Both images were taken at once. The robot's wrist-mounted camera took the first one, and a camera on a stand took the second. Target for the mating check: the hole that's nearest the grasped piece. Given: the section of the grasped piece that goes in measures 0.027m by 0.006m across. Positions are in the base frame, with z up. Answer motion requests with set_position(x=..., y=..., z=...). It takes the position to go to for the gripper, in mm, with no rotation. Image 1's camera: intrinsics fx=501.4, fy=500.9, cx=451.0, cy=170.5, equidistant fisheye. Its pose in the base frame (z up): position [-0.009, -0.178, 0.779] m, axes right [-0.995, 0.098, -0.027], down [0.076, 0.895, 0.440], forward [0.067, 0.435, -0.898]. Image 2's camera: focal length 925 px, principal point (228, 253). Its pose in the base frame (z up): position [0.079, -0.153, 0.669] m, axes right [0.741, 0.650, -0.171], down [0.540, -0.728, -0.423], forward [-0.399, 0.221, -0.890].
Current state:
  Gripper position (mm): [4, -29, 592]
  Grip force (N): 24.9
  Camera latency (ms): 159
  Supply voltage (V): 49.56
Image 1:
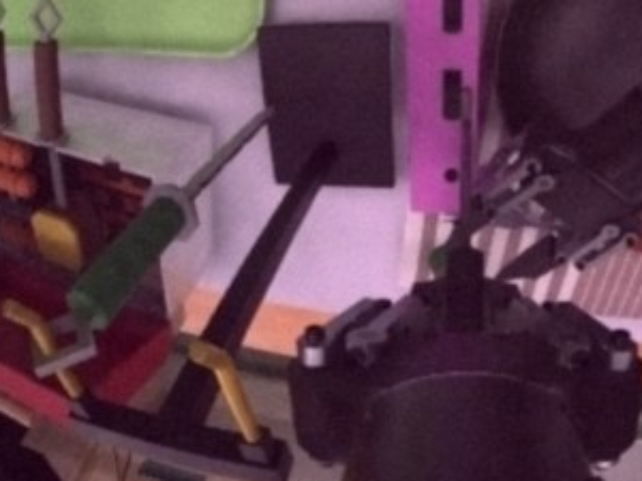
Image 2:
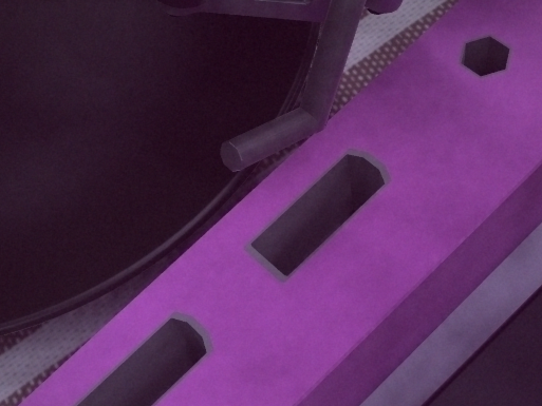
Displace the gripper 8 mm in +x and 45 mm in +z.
set_position(x=12, y=-29, z=637)
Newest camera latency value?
159 ms
